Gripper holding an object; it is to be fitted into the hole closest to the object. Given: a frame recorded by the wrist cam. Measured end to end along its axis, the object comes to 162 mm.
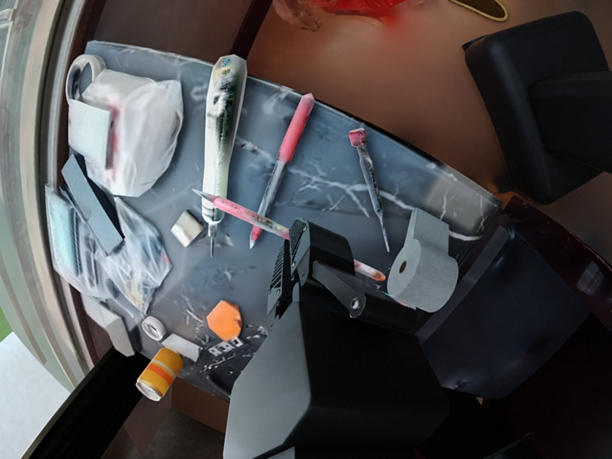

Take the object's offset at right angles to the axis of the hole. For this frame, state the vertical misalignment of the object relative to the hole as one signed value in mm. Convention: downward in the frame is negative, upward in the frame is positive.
-14.9 mm

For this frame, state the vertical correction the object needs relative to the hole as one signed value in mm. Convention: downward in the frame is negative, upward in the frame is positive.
+14.9 mm

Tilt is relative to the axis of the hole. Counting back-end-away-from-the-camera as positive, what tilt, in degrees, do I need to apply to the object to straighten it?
10 degrees

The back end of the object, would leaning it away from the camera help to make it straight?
Yes
